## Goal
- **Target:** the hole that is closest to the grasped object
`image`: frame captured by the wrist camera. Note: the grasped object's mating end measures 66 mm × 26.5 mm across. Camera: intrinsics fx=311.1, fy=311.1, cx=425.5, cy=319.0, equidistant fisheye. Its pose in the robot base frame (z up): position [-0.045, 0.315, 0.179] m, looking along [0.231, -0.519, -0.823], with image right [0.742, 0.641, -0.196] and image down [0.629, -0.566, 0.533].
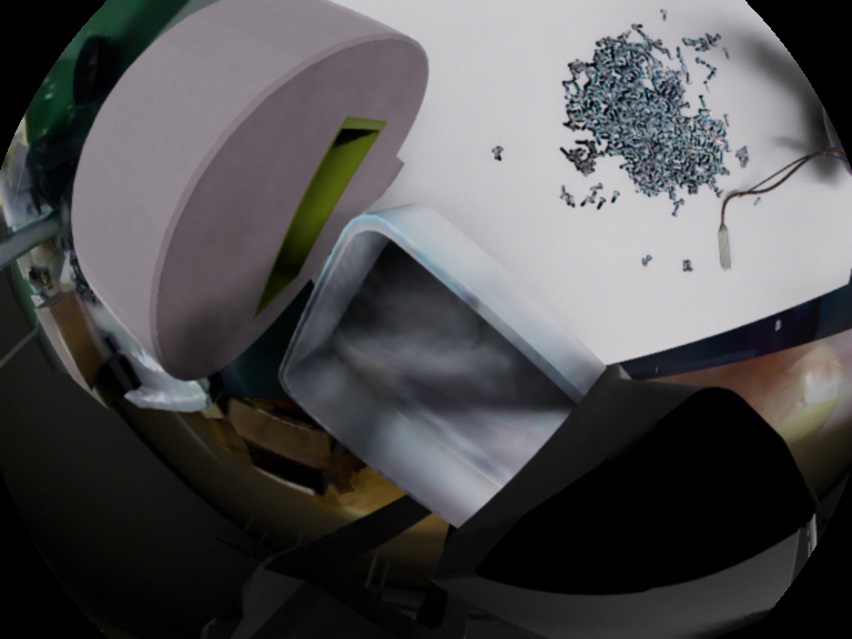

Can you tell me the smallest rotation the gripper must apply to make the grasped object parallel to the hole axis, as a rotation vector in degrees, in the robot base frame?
[-1, 11, -2]
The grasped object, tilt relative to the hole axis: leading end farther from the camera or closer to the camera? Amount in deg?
Farther, 11°
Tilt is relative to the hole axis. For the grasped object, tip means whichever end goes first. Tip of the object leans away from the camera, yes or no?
Yes
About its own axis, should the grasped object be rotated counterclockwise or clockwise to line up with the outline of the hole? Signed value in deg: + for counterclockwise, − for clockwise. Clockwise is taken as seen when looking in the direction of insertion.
0
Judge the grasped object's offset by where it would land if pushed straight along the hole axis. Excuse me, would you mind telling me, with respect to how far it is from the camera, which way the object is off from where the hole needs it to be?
Too near the camera
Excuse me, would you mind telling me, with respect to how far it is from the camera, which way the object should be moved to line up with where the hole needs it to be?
Farther from the camera
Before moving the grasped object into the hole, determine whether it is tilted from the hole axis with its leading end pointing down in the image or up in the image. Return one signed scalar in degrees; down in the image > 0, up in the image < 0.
-5
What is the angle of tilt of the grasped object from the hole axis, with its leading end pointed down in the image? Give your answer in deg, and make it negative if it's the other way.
-5
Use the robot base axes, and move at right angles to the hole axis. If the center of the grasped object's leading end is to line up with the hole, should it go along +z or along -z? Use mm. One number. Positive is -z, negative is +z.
17
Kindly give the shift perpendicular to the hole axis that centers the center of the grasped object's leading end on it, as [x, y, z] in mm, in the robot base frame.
[-0.4, 4.7, -17.3]
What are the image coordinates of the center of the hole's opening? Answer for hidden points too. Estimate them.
(311, 221)
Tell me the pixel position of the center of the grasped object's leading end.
(332, 295)
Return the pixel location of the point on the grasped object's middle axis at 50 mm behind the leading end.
(470, 412)
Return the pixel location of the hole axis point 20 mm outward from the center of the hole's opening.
(360, 257)
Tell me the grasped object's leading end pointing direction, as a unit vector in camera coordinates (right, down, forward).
[-0.76, -0.65, 0.00]
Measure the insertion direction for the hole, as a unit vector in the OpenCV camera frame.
[-0.79, -0.58, -0.19]
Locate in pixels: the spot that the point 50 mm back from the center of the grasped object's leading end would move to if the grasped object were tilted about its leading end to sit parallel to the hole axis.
(471, 393)
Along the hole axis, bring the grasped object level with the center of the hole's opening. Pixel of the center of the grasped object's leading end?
(274, 252)
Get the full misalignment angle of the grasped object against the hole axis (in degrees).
12°
